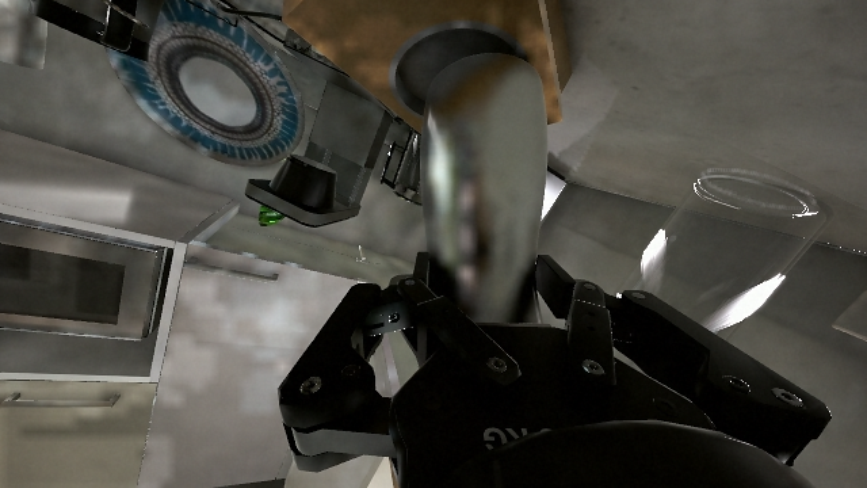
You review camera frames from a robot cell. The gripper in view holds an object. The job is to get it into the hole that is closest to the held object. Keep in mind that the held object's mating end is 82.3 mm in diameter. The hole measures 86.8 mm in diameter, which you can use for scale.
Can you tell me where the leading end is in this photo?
[482, 96]

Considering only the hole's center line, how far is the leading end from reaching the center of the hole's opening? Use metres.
0.004 m

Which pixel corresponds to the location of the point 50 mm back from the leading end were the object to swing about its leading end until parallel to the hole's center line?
[482, 163]

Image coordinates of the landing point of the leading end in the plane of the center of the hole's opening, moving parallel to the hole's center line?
[482, 90]

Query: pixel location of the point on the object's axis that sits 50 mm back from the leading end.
[480, 163]

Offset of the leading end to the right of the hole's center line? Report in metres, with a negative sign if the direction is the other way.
0.018

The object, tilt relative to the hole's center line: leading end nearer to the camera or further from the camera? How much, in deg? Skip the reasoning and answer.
nearer, 1 degree

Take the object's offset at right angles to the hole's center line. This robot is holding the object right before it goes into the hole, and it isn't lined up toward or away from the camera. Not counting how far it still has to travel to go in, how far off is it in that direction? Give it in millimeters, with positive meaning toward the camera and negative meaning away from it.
-6 mm

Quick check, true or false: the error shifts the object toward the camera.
False

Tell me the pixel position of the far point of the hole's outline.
[459, 122]
